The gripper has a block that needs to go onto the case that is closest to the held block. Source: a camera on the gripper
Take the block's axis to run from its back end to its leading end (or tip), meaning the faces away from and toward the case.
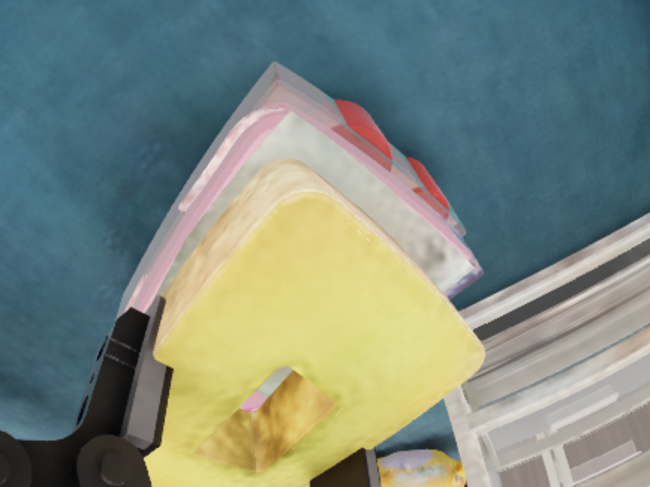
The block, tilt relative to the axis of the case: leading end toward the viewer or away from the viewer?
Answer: Away
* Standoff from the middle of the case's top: 14.1 mm

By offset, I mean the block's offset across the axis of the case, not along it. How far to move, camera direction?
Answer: 3.1 mm away from the camera.

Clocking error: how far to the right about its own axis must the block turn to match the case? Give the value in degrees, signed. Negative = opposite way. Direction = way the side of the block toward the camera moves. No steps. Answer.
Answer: -5

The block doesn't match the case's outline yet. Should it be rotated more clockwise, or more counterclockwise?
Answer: It should be rotated more counterclockwise.
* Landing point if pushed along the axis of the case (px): [250, 332]

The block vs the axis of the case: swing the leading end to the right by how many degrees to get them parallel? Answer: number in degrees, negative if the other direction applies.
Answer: 4

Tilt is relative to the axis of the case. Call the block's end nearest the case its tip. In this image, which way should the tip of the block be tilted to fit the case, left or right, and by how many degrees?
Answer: Right, 4 degrees
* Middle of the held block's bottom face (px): [250, 368]

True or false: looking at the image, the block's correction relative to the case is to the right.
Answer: True

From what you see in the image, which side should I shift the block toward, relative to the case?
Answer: The right
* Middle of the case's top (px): [265, 337]
